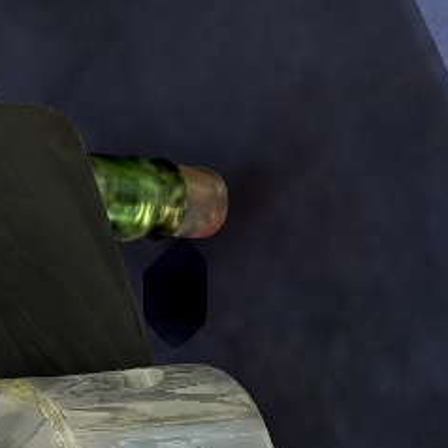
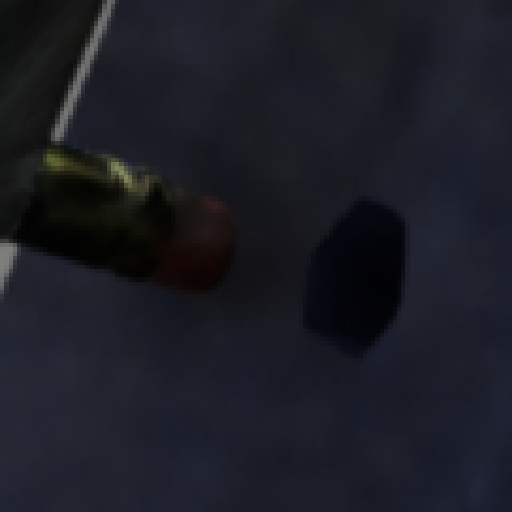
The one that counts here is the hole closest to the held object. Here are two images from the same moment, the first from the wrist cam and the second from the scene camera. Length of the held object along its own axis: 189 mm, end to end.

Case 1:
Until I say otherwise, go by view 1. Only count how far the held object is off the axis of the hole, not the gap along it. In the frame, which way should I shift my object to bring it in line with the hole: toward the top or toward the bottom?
bottom
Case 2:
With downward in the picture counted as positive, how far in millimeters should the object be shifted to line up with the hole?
+8.0 mm
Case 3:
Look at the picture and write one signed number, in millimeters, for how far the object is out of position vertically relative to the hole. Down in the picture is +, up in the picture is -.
-8.0 mm
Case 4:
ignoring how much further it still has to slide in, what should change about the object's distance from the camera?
make it farther
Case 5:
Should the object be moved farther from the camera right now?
Yes
